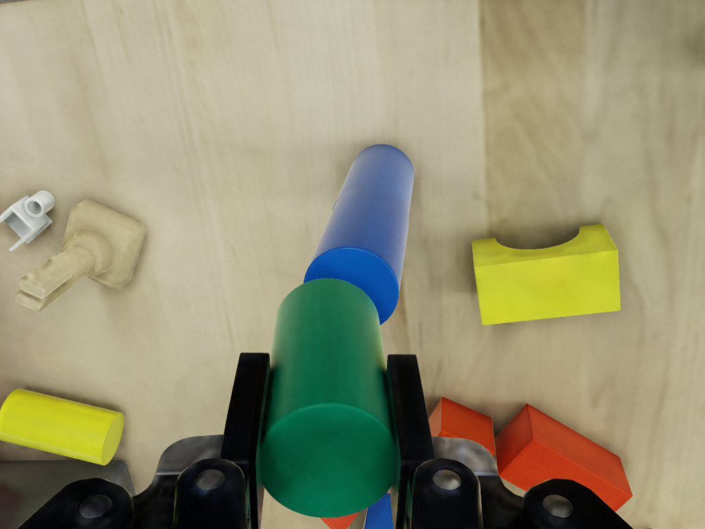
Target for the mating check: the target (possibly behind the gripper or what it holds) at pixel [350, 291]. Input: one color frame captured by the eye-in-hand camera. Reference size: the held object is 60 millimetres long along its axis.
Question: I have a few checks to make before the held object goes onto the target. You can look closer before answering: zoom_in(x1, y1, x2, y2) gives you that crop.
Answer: zoom_in(140, 190, 460, 510)
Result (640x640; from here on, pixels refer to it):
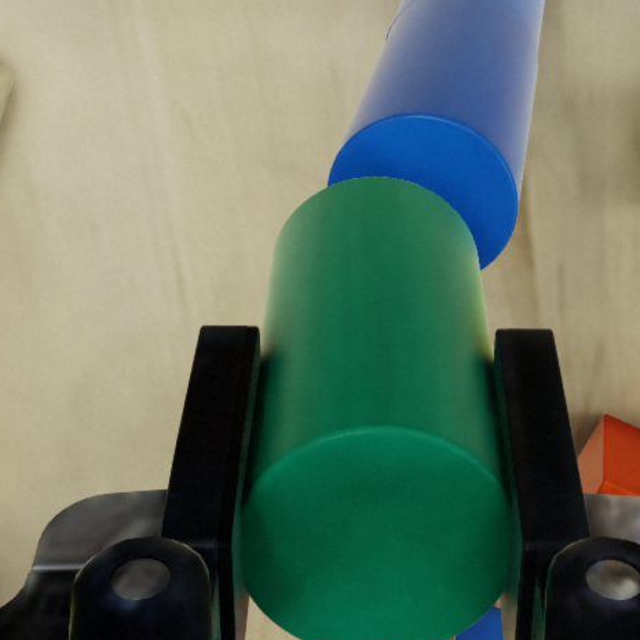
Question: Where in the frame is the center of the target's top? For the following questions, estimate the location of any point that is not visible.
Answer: [421, 203]
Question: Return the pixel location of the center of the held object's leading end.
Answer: [375, 269]
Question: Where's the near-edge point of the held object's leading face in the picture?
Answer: [400, 177]
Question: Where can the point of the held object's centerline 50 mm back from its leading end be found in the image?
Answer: [376, 490]
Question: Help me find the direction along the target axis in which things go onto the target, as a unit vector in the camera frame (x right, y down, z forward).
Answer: [0.12, -0.42, 0.90]
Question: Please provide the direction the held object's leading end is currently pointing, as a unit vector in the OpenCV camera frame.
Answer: [-0.04, -0.40, 0.92]
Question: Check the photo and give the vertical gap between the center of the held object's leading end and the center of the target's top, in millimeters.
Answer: 17.0 mm
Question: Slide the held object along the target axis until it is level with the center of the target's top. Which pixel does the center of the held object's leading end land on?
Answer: [392, 213]
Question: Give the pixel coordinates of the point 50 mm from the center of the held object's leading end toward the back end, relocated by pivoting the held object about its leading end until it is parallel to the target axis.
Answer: [304, 497]
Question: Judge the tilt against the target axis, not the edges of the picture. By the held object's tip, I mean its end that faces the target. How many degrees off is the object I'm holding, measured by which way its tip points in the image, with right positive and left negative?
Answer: -8°
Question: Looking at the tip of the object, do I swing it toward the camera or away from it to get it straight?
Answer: Toward
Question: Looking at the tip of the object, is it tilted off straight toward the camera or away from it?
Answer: Away
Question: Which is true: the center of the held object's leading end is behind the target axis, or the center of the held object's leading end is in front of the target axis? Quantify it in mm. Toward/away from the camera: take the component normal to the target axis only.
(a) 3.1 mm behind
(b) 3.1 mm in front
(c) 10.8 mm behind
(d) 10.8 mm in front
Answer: a
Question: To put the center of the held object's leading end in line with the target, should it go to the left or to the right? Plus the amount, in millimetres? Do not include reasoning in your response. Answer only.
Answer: Right, 3.7 mm
